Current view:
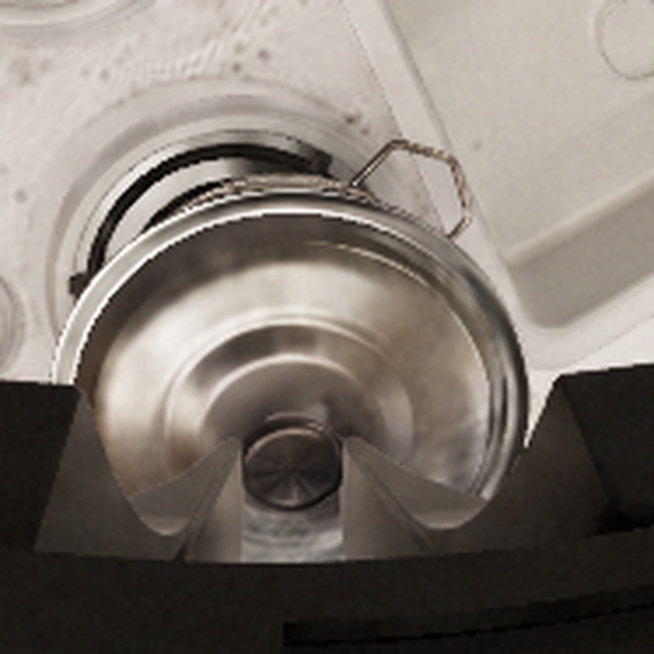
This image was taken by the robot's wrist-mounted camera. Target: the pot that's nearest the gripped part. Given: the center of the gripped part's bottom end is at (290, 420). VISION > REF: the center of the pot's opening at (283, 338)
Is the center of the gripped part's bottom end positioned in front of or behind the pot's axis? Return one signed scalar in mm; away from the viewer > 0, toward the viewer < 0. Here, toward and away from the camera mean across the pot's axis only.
-16

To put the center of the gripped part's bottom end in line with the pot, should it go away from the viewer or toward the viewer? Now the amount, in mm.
16 mm away

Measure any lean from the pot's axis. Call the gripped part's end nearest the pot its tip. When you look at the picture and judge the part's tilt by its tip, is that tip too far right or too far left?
The tip is too far right.

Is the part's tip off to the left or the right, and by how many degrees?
The right, 4°

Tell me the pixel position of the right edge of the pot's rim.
(440, 299)

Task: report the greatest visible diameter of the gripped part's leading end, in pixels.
479

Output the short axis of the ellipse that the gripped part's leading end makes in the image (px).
424

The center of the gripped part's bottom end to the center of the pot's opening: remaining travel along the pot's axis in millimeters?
Unclear from this far: probably 76 to 105 mm. A closer look would help.

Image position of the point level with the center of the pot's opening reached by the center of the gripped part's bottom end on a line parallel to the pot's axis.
(262, 291)

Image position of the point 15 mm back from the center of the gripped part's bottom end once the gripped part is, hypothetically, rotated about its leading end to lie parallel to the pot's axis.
(297, 453)
